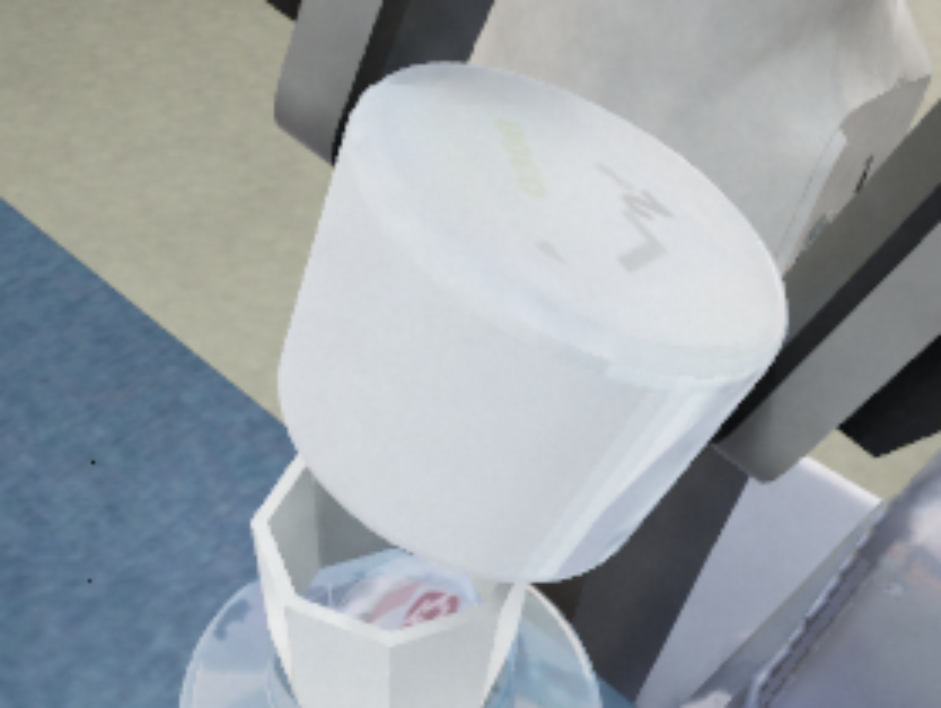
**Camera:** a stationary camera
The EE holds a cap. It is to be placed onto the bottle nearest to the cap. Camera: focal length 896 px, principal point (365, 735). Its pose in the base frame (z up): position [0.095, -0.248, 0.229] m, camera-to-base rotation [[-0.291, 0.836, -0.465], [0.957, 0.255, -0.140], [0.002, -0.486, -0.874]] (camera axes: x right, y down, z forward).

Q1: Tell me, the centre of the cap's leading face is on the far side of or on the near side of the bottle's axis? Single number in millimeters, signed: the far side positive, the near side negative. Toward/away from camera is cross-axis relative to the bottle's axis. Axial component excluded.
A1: 1.2
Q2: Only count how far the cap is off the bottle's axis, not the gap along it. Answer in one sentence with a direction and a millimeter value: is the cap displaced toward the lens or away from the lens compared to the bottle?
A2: It is displaced 1.2 mm away from the lens.
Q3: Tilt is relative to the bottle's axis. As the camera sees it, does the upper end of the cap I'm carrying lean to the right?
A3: Yes
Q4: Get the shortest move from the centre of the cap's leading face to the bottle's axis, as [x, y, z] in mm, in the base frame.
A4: [2.3, -5.1, 0.0]
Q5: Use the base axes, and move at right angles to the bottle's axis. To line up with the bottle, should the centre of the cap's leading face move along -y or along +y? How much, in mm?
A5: -y, 5.1 mm
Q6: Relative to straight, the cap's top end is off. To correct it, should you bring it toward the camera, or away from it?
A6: toward
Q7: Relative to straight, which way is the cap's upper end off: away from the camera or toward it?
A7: Its upper end is off away from the camera.
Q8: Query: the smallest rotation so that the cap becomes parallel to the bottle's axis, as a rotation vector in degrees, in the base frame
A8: [17, 7, 0]
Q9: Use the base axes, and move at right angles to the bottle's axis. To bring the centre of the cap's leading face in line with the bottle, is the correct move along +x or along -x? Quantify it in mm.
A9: +x, 2.3 mm
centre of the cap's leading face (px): (460, 440)
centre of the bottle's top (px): (393, 524)
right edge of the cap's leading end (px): (627, 497)
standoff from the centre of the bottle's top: 9.8 mm
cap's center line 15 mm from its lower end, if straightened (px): (479, 278)
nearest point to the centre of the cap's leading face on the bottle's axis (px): (396, 445)
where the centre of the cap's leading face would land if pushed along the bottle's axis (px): (450, 519)
